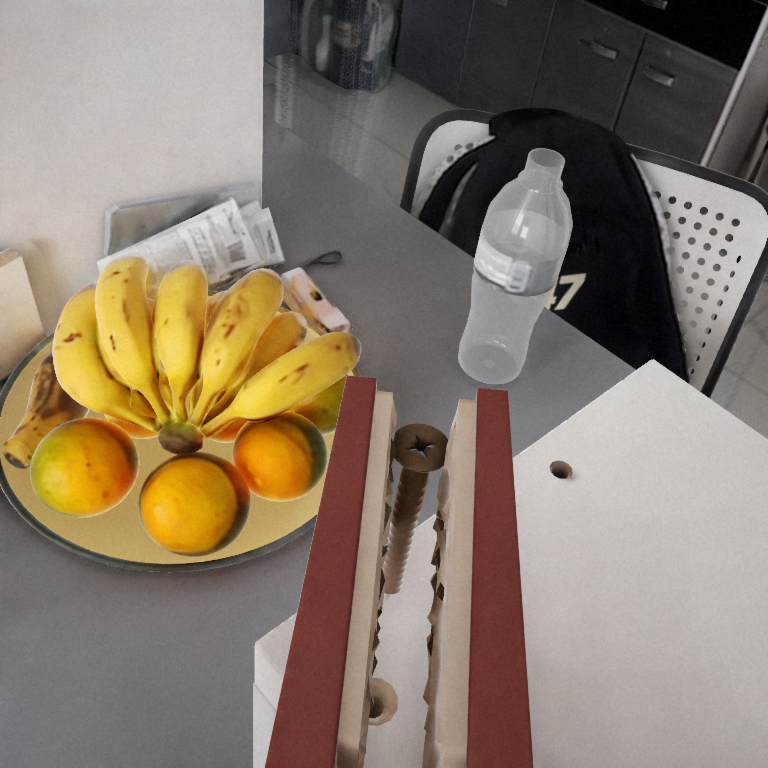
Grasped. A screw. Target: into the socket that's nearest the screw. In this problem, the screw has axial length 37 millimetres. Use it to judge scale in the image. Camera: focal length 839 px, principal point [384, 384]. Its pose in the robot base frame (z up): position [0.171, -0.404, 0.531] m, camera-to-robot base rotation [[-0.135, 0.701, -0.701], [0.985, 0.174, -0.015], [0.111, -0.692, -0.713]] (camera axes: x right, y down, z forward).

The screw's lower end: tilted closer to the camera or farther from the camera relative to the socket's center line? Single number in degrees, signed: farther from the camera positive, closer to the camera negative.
0
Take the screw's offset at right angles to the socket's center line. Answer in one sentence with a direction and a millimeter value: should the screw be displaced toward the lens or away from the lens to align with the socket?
It should be displaced 9.0 mm toward the lens.
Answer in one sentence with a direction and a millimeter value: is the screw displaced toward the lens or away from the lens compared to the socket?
It is displaced 9.0 mm away from the lens.
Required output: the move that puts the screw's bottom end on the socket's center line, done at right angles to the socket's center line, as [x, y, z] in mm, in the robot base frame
[9.0, 0.9, 0.0]
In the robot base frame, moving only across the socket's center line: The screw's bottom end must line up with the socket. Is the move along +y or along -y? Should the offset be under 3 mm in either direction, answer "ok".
ok
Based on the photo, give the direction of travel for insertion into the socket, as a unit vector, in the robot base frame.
[0.00, 0.00, -1.00]
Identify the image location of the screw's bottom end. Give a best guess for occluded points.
[386, 600]
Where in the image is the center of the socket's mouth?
[373, 701]
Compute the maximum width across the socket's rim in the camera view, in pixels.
42 px
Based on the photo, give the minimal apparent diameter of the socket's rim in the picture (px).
40 px
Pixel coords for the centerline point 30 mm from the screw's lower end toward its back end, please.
[413, 479]
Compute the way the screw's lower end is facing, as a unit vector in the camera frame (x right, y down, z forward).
[-0.11, 0.69, 0.72]
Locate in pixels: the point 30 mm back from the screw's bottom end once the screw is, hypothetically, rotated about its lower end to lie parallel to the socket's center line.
[413, 478]
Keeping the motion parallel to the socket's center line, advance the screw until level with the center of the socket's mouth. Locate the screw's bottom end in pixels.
[376, 646]
